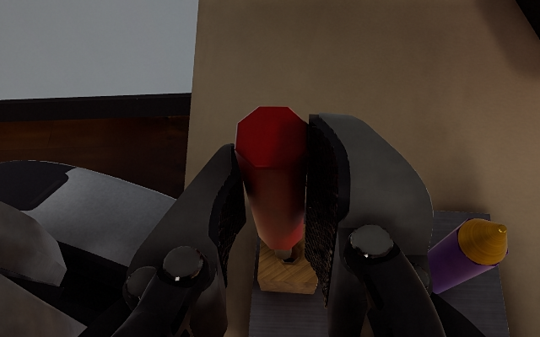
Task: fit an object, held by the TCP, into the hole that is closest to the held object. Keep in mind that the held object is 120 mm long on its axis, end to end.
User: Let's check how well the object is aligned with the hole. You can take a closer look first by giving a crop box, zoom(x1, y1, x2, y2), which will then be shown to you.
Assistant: zoom(230, 200, 330, 300)
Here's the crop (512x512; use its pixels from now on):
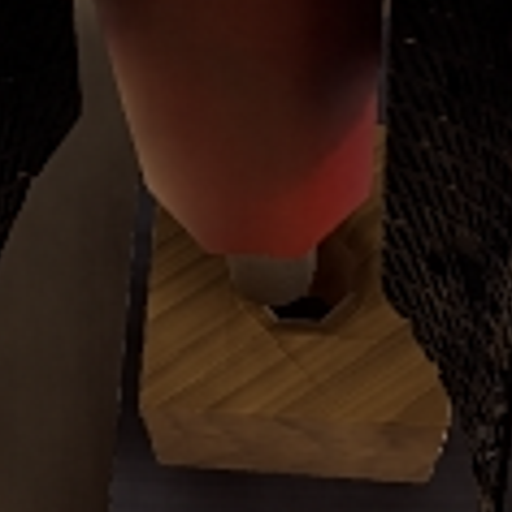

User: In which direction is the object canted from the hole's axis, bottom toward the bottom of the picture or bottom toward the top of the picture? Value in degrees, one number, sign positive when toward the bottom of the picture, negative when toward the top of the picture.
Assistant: -1

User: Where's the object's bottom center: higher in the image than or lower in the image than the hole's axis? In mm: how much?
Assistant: 0 mm

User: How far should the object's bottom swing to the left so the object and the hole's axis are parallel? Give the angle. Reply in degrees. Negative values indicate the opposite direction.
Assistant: +1

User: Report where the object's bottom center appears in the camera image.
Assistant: (271, 265)

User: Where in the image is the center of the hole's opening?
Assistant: (301, 265)

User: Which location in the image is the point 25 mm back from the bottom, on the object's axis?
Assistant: (265, 198)

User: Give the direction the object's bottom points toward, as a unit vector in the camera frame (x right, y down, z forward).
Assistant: [0.05, 0.42, 0.91]

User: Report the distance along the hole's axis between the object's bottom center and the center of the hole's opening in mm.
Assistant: Hard to tell from nearly end-on: roughly 0 to 17 mm. A look from the side would settle it.

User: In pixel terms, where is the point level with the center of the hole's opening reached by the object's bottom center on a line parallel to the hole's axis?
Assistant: (272, 269)

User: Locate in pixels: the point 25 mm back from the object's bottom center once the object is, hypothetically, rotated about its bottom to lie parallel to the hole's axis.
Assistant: (269, 195)

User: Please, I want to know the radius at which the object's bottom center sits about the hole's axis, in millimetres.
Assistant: 3 mm
